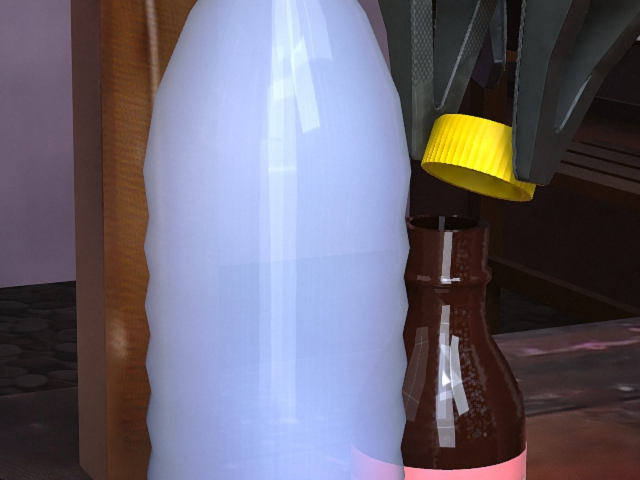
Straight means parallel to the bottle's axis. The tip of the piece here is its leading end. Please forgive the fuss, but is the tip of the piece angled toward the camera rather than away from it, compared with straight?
Yes
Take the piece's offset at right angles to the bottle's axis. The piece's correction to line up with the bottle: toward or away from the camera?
Away
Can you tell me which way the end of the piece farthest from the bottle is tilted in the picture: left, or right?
Right
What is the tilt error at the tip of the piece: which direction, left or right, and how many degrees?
Left, 15°
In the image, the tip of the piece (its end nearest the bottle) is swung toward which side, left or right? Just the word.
left
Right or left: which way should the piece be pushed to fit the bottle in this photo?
It should be pushed to the left.
